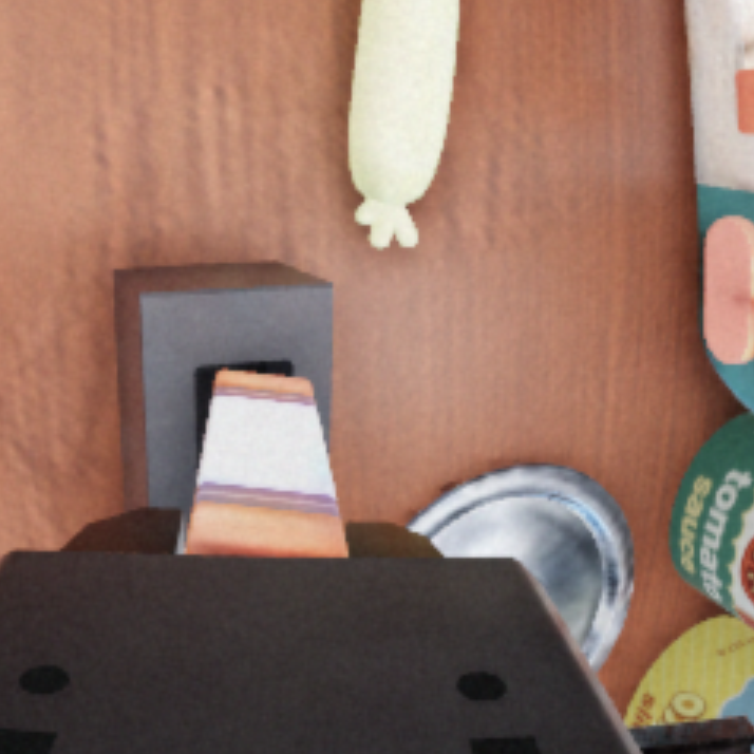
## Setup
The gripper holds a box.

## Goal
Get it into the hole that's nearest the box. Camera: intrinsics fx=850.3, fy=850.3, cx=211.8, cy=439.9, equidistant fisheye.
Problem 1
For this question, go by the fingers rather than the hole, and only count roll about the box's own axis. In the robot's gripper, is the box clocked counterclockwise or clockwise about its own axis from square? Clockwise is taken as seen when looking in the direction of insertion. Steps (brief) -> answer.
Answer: Across its leading end, its midline runs from (204, 491) to (294, 501)
Square in the fingers, that would run from (203, 495) to (294, 496)
So it's rolled about 6° clockwise
Answer: Clockwise
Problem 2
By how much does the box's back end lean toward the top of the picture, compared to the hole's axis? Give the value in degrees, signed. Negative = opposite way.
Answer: 0
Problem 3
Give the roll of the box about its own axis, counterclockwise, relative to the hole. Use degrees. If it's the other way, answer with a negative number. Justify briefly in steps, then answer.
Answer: Across its leading end, its midline runs from (204, 491) to (294, 501)
Matched to the hole, that would run from (203, 496) to (294, 496)
So it's rolled about 7° clockwise
Answer: -7
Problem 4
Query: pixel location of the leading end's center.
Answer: (249, 496)
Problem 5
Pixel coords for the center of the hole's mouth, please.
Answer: (245, 489)
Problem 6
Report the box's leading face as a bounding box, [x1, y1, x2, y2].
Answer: [192, 367, 311, 610]
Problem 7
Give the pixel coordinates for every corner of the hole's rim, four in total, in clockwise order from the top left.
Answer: (194, 366), (293, 359), (289, 595), (200, 608)
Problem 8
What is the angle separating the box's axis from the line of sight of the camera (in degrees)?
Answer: 23
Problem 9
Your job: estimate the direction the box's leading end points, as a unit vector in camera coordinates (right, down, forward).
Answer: [0.05, -0.33, 0.94]
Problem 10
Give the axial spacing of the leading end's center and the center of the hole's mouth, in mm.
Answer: 4.1
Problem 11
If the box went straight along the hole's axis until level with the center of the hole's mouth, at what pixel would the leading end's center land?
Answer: (243, 488)
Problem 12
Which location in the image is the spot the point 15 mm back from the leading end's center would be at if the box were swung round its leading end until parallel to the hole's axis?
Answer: (273, 529)
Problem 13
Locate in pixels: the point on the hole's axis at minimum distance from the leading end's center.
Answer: (251, 497)
